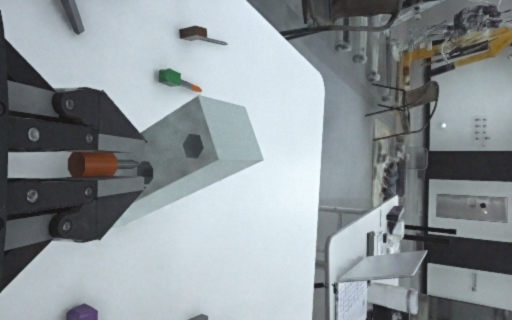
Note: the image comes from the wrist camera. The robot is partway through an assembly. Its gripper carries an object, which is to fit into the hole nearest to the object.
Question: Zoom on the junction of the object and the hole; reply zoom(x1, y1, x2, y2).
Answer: zoom(40, 80, 190, 230)
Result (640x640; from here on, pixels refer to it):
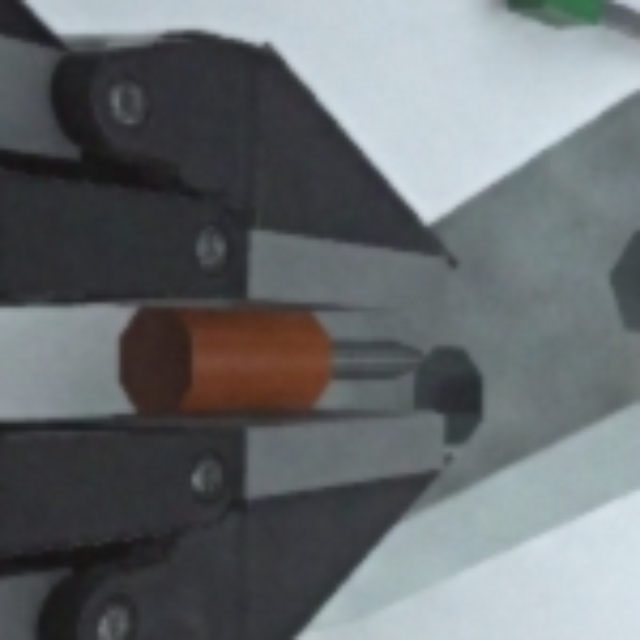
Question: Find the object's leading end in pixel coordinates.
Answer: (421, 359)
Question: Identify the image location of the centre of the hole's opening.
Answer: (447, 397)
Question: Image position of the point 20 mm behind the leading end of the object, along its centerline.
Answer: (289, 360)
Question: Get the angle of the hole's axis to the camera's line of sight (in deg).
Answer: 48
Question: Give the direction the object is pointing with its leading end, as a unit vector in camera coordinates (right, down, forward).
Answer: [0.46, 0.01, 0.89]
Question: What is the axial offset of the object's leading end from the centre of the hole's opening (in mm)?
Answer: 7.8
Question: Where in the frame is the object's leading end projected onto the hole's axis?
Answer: (400, 398)
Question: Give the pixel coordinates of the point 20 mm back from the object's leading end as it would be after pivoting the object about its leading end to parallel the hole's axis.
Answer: (282, 360)
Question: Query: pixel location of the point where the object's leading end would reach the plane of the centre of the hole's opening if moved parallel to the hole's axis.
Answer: (469, 359)
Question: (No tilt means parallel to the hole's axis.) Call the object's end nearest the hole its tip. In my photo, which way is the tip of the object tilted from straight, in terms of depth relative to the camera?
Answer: Away from the camera
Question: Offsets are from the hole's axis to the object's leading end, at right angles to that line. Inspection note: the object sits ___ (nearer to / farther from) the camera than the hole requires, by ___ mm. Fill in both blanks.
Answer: Nearer to, 4.1 mm
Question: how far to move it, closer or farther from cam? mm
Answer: farther, 4.1 mm
